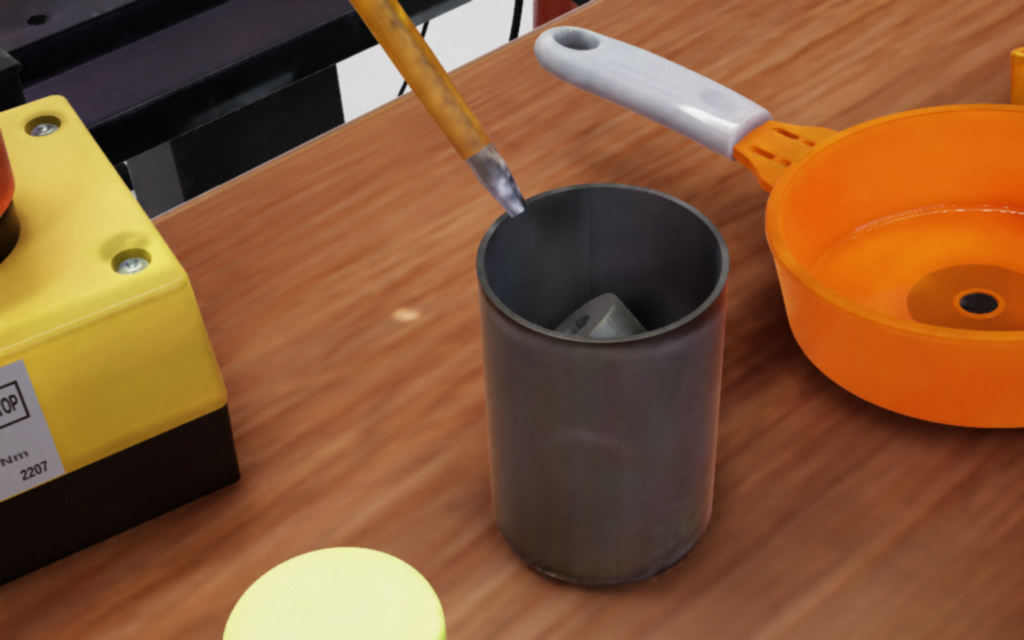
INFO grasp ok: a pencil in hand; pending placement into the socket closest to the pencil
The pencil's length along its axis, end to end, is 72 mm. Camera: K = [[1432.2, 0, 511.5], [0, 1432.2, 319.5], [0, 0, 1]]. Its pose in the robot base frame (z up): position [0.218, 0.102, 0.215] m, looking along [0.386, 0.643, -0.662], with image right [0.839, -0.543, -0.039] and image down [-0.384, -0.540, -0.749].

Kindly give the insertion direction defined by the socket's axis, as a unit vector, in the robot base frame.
[0.35, -0.60, -0.71]
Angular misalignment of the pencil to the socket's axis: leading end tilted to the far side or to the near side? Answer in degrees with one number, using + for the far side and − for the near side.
-1
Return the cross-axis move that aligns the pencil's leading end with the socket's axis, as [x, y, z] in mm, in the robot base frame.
[-5.3, 0.9, -3.4]
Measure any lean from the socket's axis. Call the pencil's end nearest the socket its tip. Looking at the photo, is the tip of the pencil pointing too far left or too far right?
It's pointing too far left.
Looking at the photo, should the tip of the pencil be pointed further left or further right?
It should be pointed further right.
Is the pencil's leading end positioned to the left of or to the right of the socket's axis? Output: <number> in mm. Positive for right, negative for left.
6
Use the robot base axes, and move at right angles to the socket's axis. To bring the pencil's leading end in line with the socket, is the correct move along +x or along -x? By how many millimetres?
-x, 5 mm
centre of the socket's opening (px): [574, 328]
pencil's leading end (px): [519, 211]
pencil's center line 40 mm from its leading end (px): [384, 16]
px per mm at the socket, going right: 5.7
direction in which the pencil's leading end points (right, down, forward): [0.57, 0.80, 0.21]
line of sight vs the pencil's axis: 81 degrees
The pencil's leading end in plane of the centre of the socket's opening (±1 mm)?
no
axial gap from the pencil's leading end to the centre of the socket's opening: 22 mm
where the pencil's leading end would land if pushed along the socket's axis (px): [602, 305]
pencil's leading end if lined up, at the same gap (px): [491, 235]
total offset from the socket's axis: 6 mm
